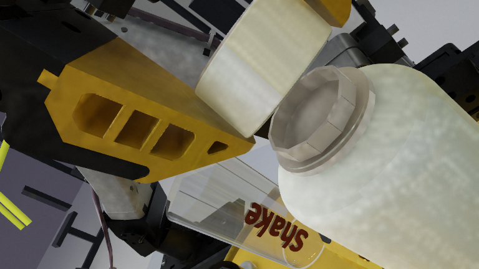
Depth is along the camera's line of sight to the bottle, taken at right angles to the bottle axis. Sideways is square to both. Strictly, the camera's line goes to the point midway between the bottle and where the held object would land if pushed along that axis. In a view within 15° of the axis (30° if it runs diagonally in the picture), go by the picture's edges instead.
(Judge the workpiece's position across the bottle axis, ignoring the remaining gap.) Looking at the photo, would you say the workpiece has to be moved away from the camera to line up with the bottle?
Yes

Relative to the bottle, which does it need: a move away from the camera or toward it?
away

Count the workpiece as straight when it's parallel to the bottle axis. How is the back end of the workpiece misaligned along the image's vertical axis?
Tilted up

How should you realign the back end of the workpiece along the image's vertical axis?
Tilt it down

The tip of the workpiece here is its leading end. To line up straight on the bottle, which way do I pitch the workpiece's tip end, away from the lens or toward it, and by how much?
Away from the lens, 21°

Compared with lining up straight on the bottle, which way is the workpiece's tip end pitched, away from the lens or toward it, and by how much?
Toward the lens, 21°

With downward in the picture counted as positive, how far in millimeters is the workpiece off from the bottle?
-3 mm

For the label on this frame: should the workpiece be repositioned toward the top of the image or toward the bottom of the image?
Bottom
